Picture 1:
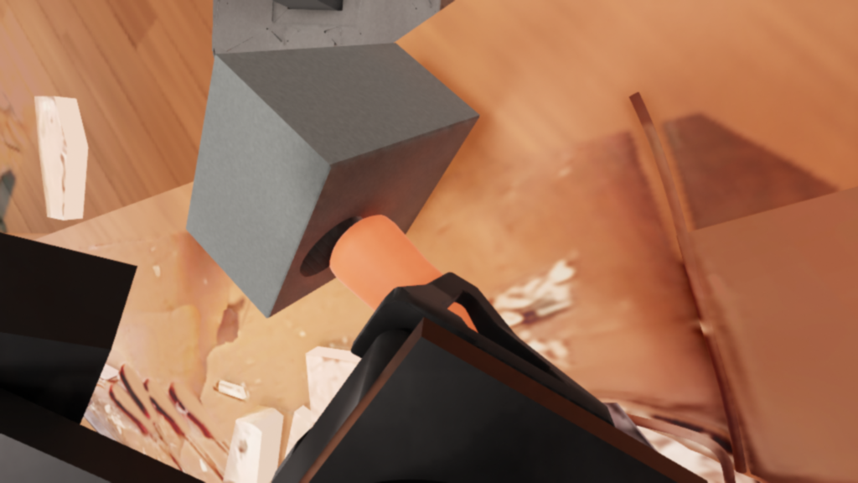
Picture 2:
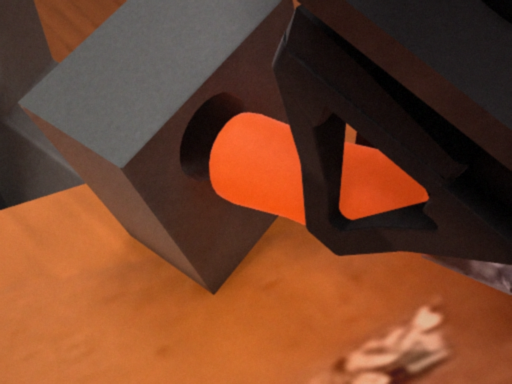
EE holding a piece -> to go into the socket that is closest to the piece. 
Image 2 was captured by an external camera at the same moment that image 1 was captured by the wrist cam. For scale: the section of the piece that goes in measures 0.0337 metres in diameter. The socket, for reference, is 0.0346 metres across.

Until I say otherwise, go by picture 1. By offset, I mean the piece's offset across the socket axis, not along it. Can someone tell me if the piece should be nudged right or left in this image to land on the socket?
It should be nudged left.
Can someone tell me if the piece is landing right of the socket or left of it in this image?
It's landing right of it.
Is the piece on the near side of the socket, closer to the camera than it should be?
No
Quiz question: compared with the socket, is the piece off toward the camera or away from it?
Away from it
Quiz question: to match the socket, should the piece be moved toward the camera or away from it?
Toward it
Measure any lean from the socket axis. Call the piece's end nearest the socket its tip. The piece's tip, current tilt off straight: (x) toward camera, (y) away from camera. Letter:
y
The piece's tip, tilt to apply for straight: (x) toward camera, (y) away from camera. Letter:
x
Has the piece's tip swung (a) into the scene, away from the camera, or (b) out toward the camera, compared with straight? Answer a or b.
a
